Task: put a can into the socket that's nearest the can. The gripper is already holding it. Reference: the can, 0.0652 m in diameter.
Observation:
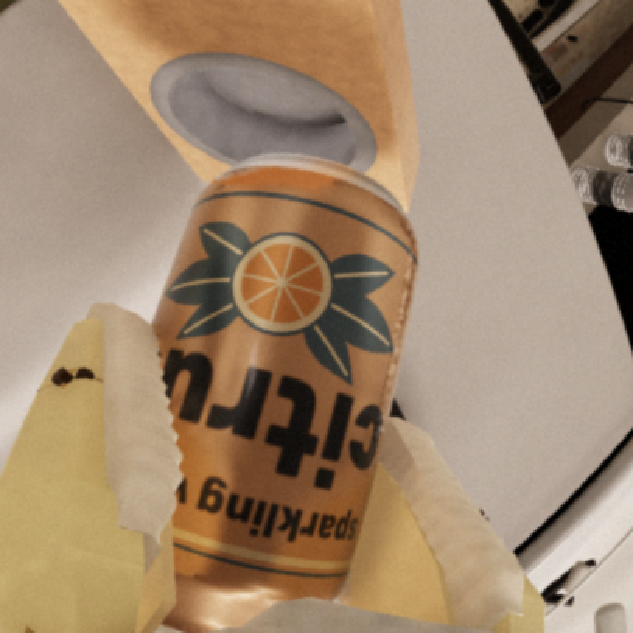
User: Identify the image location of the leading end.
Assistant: [314, 203]

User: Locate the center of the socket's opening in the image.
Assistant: [260, 127]

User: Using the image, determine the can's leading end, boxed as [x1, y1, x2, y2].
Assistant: [226, 150, 406, 244]

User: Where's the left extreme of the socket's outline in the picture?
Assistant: [167, 99]

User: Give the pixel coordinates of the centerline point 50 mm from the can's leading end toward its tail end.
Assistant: [269, 371]

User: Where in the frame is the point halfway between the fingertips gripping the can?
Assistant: [261, 385]

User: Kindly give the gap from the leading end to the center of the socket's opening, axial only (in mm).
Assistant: 27.7 mm

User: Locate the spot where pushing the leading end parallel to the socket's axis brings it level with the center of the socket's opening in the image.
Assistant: [338, 123]

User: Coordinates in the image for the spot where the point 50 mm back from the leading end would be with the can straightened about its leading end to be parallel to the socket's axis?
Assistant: [264, 371]

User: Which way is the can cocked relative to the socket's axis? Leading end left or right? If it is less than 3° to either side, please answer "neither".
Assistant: neither

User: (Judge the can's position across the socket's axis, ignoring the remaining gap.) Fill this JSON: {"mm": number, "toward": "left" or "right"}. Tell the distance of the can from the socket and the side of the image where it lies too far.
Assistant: {"mm": 23.3, "toward": "right"}

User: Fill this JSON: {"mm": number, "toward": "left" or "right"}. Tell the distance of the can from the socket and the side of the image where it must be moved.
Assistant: {"mm": 23.3, "toward": "left"}

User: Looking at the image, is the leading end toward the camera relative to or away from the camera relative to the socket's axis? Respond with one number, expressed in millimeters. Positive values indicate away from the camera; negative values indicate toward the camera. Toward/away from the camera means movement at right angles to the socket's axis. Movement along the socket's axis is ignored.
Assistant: -18.9

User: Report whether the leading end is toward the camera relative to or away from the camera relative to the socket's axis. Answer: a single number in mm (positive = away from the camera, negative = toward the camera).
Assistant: -18.9

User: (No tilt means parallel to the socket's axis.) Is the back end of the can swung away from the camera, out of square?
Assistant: No

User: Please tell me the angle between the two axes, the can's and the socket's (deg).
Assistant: 5°
